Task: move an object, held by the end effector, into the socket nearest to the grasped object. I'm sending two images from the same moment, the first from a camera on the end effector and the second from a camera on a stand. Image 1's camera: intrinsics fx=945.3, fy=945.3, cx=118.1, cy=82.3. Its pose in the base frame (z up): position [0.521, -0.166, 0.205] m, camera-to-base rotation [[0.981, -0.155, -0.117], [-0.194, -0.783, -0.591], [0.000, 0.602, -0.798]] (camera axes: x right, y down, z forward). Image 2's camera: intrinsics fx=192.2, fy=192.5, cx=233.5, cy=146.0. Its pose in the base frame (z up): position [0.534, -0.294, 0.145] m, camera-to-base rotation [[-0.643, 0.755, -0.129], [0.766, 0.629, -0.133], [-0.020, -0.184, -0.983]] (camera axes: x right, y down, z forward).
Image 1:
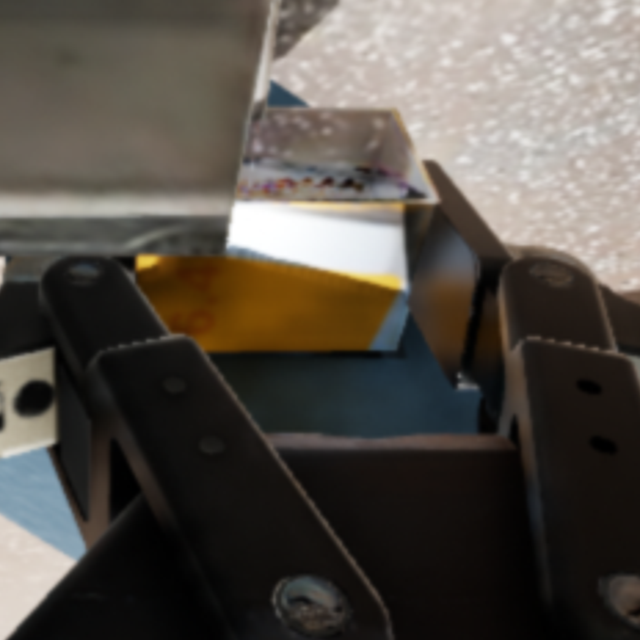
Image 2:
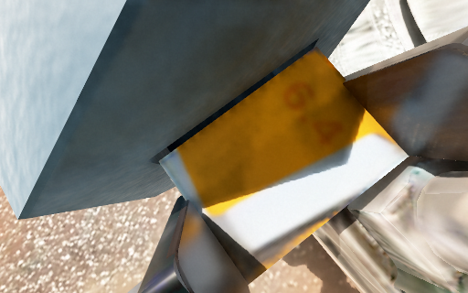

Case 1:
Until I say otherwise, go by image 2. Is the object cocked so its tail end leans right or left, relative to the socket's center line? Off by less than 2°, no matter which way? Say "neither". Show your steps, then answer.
Leading end at x=239, y=116
30 mm back along its center line: x=300, y=195
If it were straight, that would be at x=302, y=195
The difference has a component of 1.6 px left
At about 3.44 px/mm, that's 1.6 / 3.44 = 0.5 mm
Its tail end leans asin(0.5 / 30) = 1° that way, so its leading end points right
Answer: neither
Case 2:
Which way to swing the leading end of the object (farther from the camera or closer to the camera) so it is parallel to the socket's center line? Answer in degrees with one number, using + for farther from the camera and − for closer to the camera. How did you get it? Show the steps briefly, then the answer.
Leading end at x=239, y=116
30 mm back along its center line: x=300, y=195
If it were straight, that would be at x=302, y=195
The difference has a component of 1.1 px farther from the camera
At about 0.85 px/mm, that's 1.1 / 0.85 = 1.3 mm
Its tail end leans asin(1.3 / 30) = 2° that way, so its leading end points closer to the camera
Answer: 2
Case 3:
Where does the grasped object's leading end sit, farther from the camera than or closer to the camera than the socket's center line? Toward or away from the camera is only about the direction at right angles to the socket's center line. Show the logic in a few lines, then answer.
Image 2: leading end at x=239, y=116, socket at x=237, y=116
Image 1: leading end at x=248, y=296, socket at x=246, y=289
Let g be the gap along the axis, d the offset away from image 2's camera, and s the offset to the right in image 2
s ≈ 0.6 mm
In image 2 it looks 0.3 mm out along the axis: 0.96 g + 0.26 d = 0.3
In image 1 it looks -1.3 mm out along the axis: 0.66 g + 0.67 d - 0.32 s = -1.3
Solving: g = 1.0 mm, d = -2.7 mm
Answer: Closer
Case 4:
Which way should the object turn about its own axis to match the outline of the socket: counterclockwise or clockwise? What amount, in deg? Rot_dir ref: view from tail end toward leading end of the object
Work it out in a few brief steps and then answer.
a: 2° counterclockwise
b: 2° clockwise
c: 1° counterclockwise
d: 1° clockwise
Across its leading end, its midline runs from x=175, y=163 to x=300, y=71
Matched to the socket, that would run from x=174, y=163 to x=299, y=72
So it's rolled about 2° counterclockwise
Answer: b
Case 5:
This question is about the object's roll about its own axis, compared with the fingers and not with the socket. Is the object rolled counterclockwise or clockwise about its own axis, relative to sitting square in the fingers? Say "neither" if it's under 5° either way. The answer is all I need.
neither
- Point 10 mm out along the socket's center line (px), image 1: x=252, y=252
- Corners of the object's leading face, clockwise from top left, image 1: x=114, y=247, x=361, y=247, x=397, y=350, x=119, y=352
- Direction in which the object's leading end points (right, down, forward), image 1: [-0.04, 0.82, 0.57]
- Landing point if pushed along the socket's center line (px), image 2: x=237, y=113
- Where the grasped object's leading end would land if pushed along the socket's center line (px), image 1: x=247, y=300
